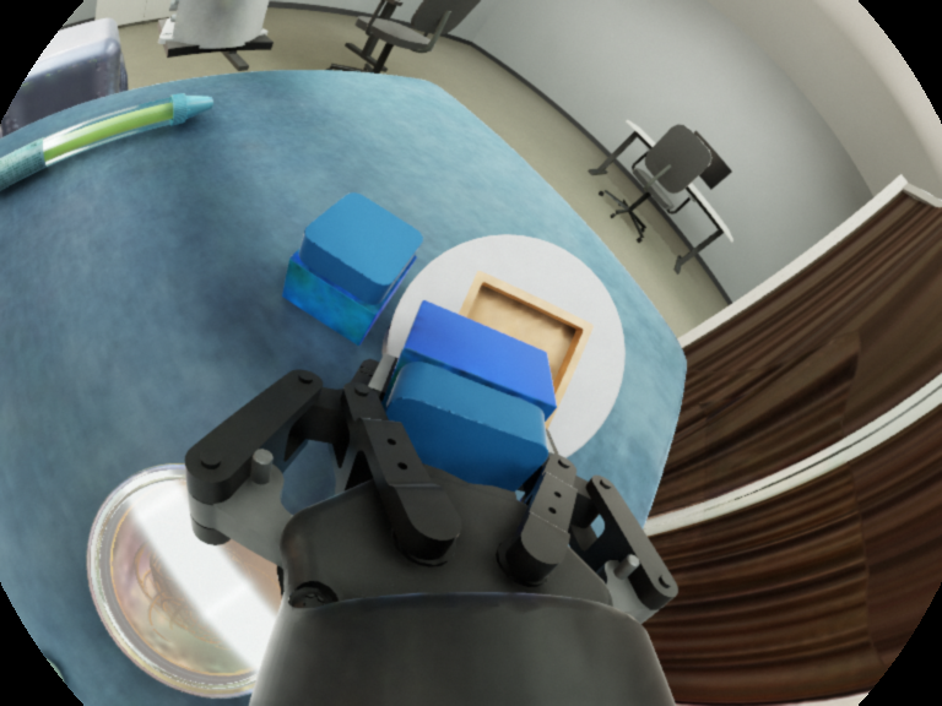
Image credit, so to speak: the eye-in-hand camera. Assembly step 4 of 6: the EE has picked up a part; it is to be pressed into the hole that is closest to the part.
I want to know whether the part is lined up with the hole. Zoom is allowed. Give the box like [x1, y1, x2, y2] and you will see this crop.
[210, 270, 640, 700]
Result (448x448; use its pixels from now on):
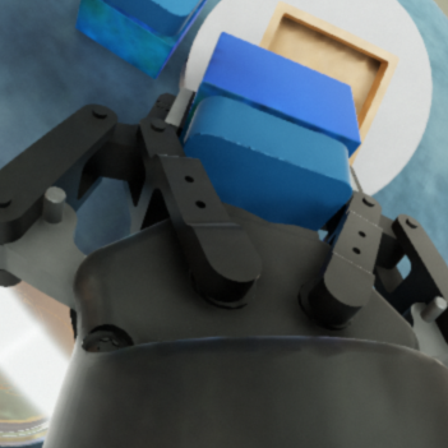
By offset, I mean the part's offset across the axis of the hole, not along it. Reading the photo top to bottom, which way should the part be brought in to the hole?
Toward the top
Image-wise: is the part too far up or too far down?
Too far down
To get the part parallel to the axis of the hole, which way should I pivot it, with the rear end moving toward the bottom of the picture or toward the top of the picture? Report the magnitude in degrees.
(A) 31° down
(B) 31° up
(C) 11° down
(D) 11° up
B
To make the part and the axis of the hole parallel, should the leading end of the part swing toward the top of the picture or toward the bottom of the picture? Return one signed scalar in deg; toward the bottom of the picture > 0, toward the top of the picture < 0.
31
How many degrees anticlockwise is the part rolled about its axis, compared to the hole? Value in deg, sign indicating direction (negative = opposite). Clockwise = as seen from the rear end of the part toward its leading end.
-1
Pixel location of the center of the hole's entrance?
[314, 91]
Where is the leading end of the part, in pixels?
[260, 110]
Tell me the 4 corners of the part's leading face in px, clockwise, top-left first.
[221, 30], [352, 86], [291, 171], [180, 130]
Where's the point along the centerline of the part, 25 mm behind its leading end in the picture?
[255, 147]
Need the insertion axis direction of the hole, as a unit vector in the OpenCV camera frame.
[-0.04, -0.06, 1.00]
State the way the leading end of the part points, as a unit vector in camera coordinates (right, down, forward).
[0.06, -0.57, 0.82]
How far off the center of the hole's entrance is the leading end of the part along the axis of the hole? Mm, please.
Can't tell exactly when looking along the axis: roughly 8 to 29 mm. A side view would settle it.
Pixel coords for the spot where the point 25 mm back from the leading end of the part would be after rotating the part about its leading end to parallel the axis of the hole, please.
[261, 118]
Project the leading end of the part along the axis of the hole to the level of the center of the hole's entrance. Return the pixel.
[260, 105]
